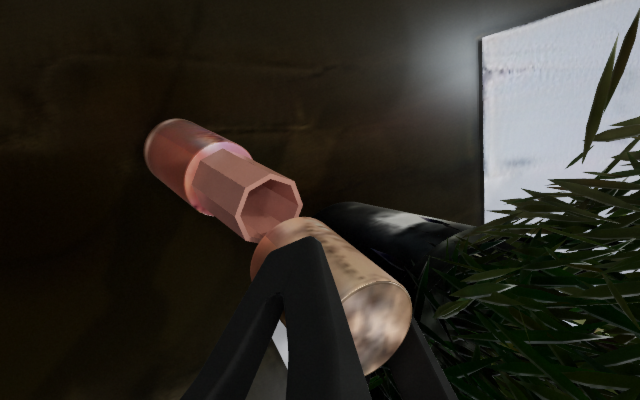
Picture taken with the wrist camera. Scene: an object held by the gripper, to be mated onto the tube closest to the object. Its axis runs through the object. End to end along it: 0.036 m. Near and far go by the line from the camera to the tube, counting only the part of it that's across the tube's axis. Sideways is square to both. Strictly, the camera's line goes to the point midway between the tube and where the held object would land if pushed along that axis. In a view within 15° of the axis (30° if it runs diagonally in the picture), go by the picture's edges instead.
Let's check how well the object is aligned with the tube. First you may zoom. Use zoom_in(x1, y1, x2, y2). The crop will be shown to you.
zoom_in(160, 120, 380, 340)
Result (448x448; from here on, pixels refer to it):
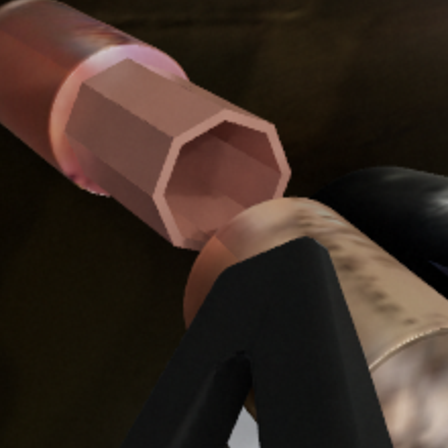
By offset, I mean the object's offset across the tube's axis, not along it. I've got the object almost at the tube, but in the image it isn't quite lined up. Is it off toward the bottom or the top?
bottom
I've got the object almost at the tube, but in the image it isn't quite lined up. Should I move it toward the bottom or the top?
top
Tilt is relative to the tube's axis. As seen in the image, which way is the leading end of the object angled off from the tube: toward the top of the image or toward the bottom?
top
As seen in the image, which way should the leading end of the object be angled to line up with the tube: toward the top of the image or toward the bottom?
bottom
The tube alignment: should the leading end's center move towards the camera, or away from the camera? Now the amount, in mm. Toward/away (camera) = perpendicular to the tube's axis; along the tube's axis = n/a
Towards, 10.9 mm
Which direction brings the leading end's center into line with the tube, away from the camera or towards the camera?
Towards
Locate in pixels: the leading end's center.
(271, 284)
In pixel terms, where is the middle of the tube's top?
(224, 184)
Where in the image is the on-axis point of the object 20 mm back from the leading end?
(347, 359)
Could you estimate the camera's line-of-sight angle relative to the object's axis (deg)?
40°
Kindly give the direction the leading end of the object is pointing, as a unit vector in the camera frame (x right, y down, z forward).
[-0.50, -0.36, 0.79]
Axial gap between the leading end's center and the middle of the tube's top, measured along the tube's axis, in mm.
6.7 mm
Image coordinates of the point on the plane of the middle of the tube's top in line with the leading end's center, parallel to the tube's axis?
(246, 266)
